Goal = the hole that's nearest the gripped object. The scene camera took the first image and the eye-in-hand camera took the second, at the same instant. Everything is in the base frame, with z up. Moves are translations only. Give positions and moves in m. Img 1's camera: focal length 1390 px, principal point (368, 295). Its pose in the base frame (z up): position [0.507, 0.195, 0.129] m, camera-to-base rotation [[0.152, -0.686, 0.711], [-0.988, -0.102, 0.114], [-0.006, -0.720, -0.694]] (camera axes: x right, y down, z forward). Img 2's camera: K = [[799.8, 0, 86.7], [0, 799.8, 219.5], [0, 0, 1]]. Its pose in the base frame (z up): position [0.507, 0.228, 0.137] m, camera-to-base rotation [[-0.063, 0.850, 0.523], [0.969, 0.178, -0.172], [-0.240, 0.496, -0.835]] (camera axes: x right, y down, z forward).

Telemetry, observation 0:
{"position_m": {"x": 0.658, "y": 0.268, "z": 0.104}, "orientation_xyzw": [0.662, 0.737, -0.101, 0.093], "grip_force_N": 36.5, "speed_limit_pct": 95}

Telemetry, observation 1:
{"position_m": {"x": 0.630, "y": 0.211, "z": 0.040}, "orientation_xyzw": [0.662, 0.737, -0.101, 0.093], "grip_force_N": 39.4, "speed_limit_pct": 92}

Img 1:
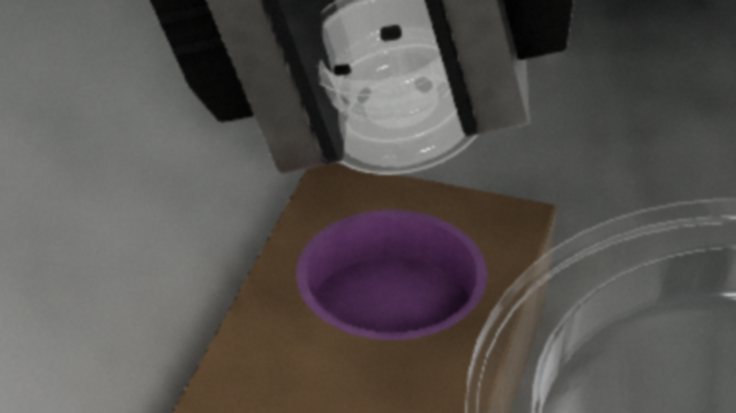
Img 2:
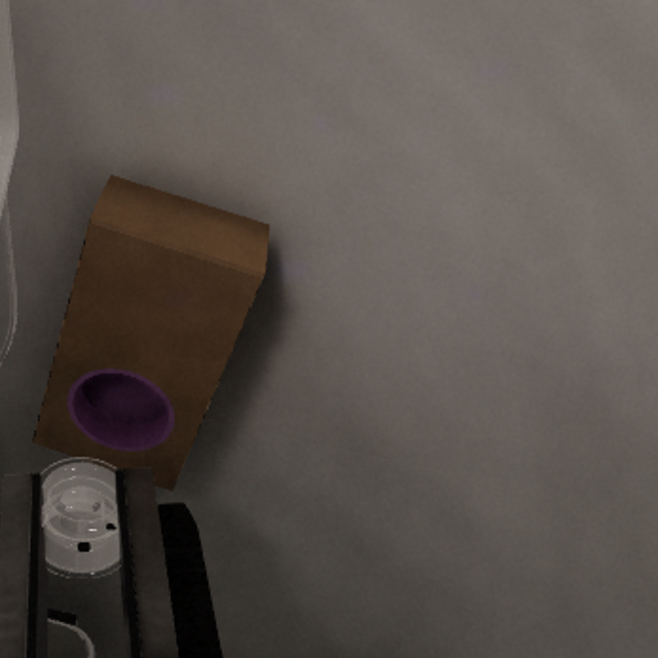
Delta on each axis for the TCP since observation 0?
{"x": -0.028, "y": -0.057, "z": -0.064}

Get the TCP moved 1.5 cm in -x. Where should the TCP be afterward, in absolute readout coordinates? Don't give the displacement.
{"x": 0.615, "y": 0.211, "z": 0.040}
